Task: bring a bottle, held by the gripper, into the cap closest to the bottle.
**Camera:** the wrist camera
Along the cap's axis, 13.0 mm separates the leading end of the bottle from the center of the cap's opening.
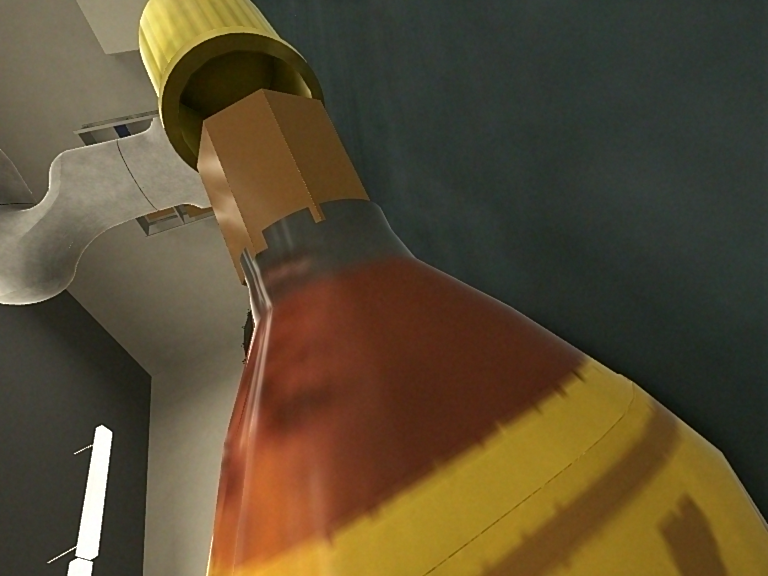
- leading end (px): [271, 150]
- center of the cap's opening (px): [253, 124]
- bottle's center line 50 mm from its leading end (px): [383, 403]
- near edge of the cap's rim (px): [213, 56]
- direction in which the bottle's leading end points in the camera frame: [-0.42, -0.89, 0.19]
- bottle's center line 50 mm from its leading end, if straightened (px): [412, 389]
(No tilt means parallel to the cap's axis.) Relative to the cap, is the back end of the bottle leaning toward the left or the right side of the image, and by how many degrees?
Toward the left side, 6 degrees
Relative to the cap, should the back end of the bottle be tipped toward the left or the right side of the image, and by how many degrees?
Toward the right side, 6 degrees
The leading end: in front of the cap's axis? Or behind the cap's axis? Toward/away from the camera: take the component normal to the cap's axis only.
in front
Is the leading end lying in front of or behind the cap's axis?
in front
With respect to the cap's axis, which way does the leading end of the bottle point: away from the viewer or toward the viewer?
toward
